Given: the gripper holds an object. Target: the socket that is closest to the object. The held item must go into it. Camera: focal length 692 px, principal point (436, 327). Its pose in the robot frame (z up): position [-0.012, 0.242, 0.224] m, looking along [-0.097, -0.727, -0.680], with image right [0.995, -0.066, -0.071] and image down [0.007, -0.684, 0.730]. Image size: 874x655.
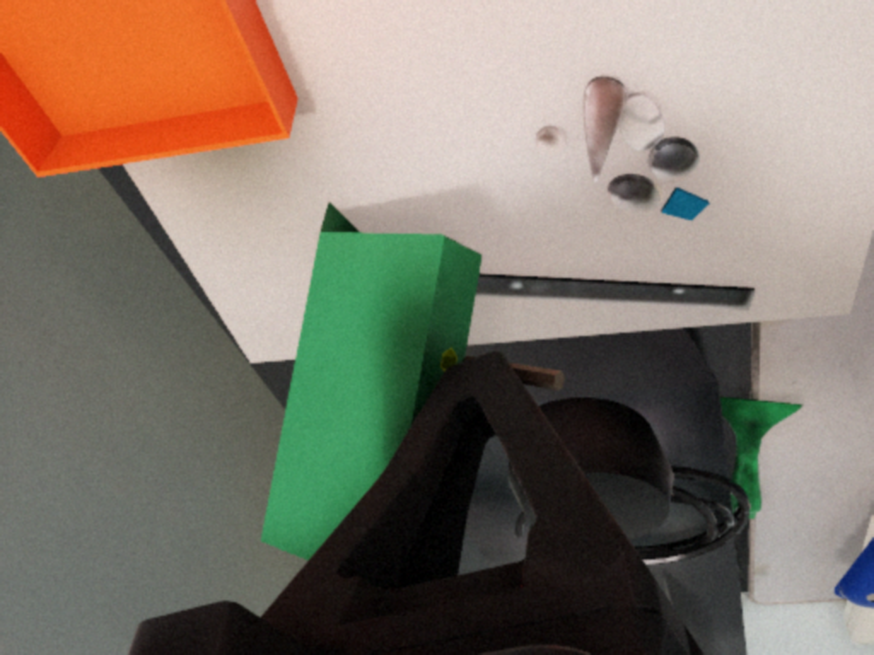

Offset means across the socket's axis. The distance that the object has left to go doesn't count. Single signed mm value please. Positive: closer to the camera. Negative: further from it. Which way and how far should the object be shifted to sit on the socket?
4.0
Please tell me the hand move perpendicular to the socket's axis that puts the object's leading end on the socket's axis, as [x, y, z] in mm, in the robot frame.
[-1.9, 3.0, 1.9]
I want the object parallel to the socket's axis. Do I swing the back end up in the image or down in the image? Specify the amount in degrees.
up, 1°
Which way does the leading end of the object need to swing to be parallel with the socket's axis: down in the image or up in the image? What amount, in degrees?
down, 1°
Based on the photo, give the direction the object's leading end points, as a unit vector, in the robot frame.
[-0.79, -0.38, -0.48]
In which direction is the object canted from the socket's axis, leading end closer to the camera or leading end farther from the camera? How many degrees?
farther, 7°
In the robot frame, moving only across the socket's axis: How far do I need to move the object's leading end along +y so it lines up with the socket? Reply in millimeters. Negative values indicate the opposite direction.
+3.0
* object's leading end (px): (466, 364)
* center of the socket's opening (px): (449, 361)
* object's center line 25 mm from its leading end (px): (552, 379)
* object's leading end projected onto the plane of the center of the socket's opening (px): (458, 363)
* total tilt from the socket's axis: 7°
